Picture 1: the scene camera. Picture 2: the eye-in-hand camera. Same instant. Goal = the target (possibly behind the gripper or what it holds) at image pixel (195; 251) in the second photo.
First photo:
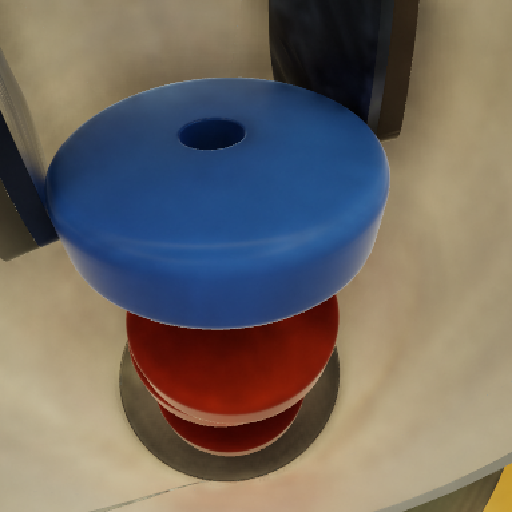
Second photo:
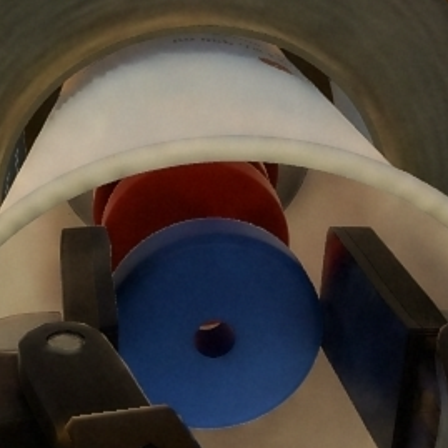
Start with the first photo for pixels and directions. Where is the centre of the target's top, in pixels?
[230, 301]
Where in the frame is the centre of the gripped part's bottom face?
[219, 204]
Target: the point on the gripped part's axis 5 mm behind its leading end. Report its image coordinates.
[215, 170]
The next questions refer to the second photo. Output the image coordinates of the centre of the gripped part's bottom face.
[205, 311]
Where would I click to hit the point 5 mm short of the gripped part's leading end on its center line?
[210, 325]
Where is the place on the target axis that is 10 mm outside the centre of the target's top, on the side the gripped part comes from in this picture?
[199, 278]
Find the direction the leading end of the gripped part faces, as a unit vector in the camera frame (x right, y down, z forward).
[-0.03, -0.35, 0.94]
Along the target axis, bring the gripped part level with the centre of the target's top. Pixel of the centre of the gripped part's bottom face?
[195, 249]
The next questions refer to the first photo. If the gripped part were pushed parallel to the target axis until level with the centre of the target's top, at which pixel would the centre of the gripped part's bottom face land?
[230, 299]
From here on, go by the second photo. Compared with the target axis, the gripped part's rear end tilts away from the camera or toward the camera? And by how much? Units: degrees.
4.4° toward
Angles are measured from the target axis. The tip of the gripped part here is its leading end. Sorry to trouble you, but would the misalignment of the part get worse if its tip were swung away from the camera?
Yes
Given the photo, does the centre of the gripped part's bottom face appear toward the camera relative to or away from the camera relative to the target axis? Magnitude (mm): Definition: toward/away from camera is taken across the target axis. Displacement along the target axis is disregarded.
0 mm
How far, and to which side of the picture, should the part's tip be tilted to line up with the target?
4.7° to the right
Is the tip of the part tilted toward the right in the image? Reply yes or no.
no
